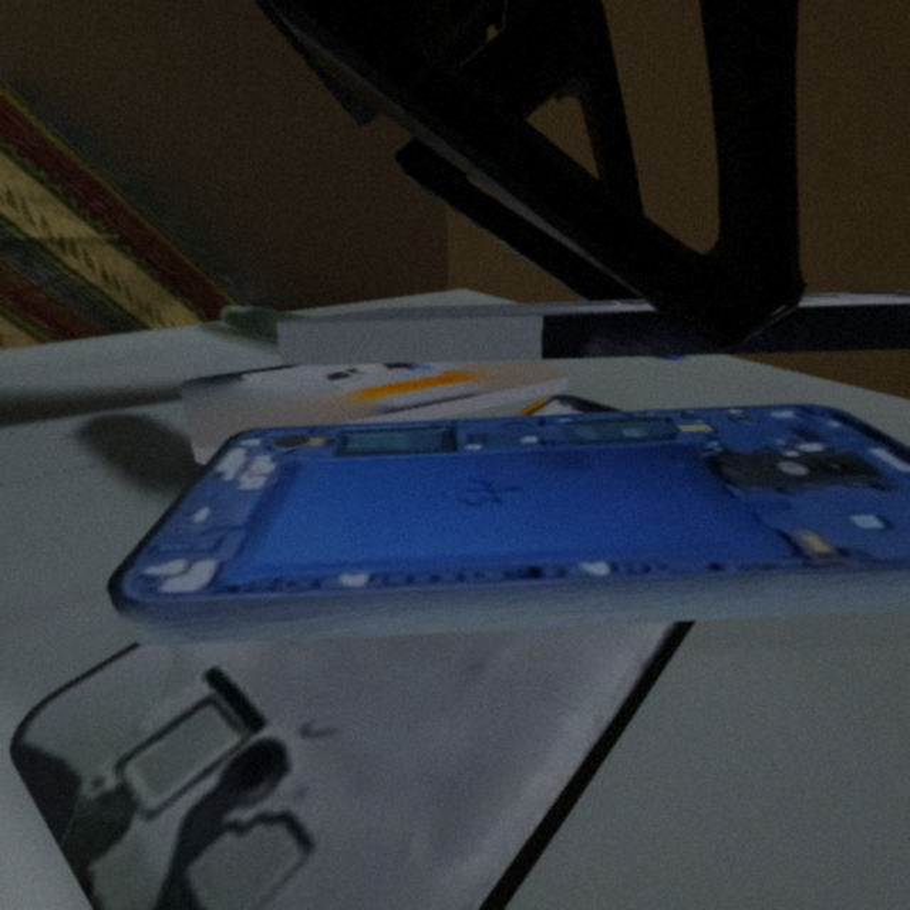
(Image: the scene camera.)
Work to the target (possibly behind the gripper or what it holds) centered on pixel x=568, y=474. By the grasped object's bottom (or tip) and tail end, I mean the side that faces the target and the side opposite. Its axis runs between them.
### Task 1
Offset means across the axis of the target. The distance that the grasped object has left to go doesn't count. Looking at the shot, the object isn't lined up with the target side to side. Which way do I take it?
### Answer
Left
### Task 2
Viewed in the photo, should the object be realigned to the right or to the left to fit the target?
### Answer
Left
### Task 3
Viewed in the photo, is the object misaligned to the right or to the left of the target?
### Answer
Right
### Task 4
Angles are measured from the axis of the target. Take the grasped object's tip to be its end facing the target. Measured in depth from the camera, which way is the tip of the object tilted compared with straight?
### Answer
Toward the camera
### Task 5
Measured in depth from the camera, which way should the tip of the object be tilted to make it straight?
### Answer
Away from the camera
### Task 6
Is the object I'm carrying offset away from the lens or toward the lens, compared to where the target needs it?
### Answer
It's offset away from the lens.
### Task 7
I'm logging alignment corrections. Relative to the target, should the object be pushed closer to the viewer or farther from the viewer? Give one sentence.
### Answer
It should be pushed closer to the viewer.
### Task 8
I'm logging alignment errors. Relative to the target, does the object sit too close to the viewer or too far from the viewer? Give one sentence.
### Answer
It sits too far from the viewer.
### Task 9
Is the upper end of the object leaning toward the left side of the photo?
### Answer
Yes
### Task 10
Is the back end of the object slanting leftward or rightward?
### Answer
It slants leftward.
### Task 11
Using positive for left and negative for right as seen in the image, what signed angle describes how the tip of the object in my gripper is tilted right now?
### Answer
-4°
